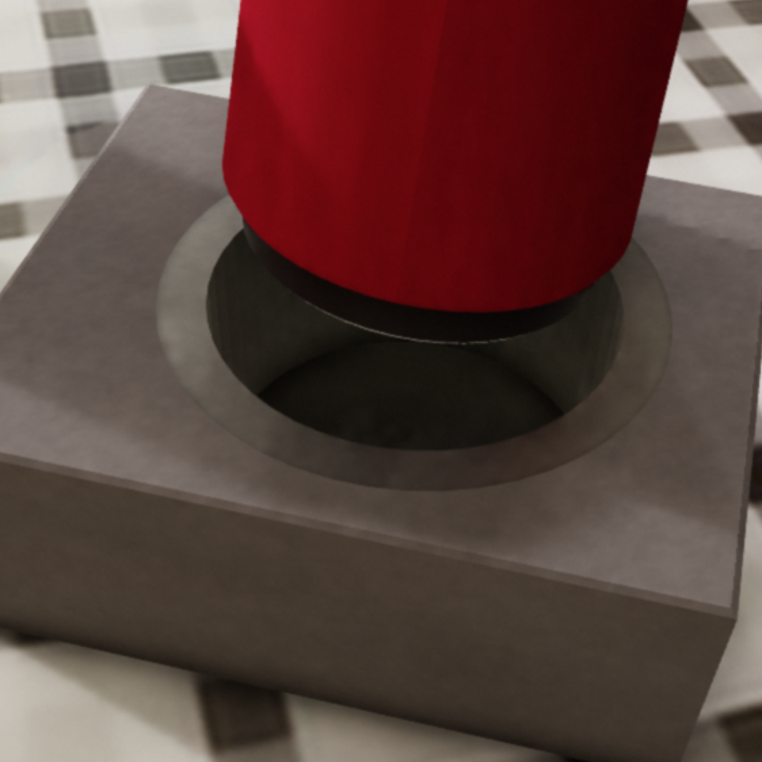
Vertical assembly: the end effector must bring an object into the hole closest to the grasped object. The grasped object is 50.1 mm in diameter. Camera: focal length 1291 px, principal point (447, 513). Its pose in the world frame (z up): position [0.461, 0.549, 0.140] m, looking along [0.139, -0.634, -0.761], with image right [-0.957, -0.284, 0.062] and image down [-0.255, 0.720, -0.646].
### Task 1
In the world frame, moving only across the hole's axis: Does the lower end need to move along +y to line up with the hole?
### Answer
yes
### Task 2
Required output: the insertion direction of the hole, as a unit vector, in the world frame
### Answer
[0.00, 0.00, -1.00]
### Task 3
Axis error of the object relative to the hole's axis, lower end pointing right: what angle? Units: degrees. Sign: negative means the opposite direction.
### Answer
-6
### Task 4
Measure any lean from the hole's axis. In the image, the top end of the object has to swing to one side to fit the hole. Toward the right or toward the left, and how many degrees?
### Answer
Toward the left, 6°
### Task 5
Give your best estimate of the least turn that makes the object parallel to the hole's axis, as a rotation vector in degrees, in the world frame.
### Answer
[-7, 4, 0]
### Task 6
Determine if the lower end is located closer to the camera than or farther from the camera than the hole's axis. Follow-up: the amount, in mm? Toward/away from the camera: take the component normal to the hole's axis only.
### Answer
6.8 mm farther
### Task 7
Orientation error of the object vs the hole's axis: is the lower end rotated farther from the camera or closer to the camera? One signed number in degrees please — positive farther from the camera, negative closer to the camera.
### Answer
-6
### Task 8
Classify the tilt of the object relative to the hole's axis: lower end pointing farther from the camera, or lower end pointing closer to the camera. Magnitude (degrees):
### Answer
6° closer
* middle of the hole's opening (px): (417, 298)
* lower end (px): (421, 239)
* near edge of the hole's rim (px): (408, 450)
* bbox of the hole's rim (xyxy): [207, 175, 624, 450]
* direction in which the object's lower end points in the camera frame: [-0.16, 0.71, 0.69]
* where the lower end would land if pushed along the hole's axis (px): (420, 263)
